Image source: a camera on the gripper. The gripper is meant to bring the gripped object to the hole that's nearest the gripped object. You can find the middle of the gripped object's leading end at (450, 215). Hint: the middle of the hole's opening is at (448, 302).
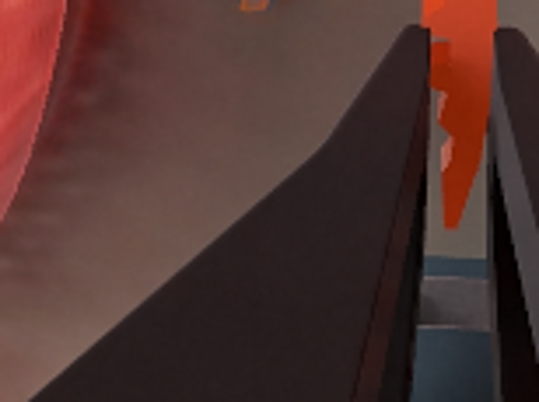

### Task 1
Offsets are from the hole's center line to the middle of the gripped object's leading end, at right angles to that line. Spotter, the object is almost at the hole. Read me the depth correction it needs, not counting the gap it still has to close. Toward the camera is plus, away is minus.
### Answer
-2.0 mm
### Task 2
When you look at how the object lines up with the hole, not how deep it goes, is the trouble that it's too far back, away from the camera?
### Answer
No
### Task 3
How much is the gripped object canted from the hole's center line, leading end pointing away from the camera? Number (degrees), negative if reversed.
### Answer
-9
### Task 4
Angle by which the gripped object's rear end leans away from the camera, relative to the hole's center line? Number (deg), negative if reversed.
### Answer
+9
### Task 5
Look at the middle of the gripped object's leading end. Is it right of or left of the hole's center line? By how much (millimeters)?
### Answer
0.3 mm left
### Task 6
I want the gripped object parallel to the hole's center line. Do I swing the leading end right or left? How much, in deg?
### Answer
0°
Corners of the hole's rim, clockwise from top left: (410, 277), (488, 281), (488, 328), (406, 324)
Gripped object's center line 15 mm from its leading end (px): (457, 111)
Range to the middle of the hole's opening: 14.5 cm
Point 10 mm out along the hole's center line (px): (451, 251)
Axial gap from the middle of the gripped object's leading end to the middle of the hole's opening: 18.6 mm
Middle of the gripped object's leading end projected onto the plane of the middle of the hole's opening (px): (445, 314)
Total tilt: 9°
